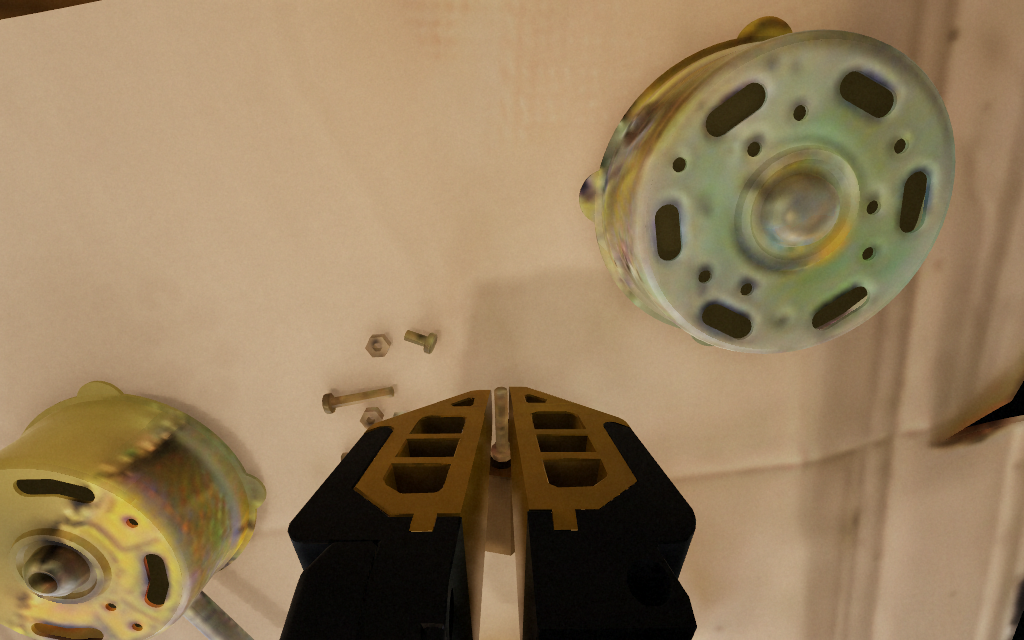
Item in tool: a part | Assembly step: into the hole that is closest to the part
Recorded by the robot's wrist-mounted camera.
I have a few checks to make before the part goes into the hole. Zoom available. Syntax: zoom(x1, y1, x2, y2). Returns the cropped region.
zoom(430, 340, 570, 480)
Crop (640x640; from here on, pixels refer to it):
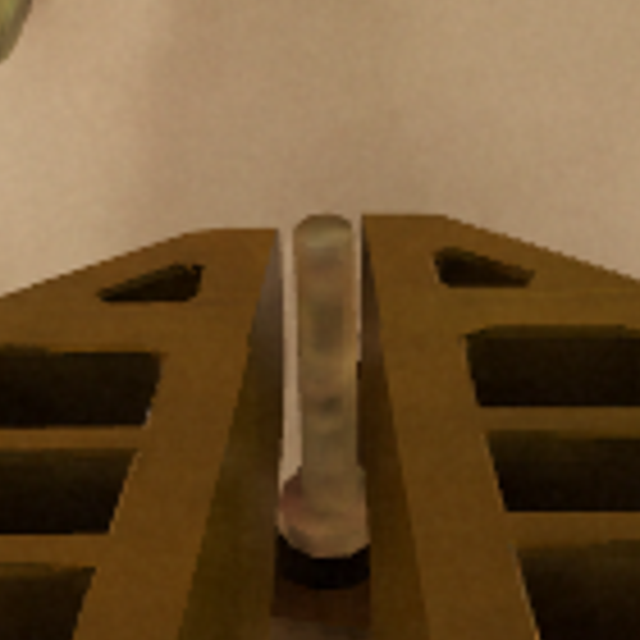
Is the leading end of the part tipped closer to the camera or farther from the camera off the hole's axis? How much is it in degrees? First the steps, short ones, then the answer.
If it were straight, the part would be seen about 55° from end-on
It's seen about 47° from end-on
Its rear end leans 55 - 47 = 8° closer to the camera, so its leading end points farther from the camera
So: Farther, 8 degrees
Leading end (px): (330, 521)
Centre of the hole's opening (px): (329, 553)
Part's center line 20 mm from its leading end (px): (325, 272)
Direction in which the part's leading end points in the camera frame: [0.01, 0.89, 0.45]
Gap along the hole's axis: 2.0 mm
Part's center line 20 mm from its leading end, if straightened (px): (326, 248)
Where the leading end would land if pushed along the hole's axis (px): (330, 547)
